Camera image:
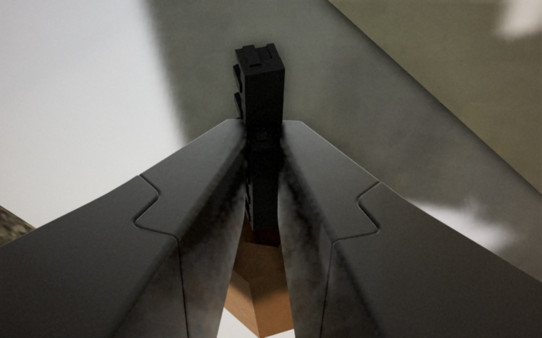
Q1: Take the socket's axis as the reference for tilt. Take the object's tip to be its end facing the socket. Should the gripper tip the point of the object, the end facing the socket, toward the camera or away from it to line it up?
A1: Toward the camera

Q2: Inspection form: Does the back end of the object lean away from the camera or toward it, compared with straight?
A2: The back end leans 6.0° toward the camera.

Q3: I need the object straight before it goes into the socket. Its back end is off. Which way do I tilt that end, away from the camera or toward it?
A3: Away from the camera.

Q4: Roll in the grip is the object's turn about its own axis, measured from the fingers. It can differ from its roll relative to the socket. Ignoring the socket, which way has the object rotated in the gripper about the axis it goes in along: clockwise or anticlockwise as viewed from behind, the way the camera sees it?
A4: anticlockwise

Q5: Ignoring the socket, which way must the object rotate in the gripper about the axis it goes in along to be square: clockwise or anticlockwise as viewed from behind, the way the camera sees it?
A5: clockwise

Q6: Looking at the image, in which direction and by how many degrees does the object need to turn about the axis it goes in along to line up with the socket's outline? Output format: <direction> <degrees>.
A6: clockwise 29.7

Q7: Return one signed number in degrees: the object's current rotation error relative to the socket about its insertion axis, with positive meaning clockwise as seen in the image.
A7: -29.7

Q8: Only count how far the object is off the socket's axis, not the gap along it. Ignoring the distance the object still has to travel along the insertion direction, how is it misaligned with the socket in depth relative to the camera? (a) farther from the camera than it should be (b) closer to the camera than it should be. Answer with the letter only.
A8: a

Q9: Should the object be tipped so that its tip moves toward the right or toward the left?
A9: Its tip should move toward the right.

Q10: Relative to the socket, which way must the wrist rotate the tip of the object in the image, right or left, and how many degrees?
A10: Right, 5.0 degrees

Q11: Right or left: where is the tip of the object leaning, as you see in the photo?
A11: left
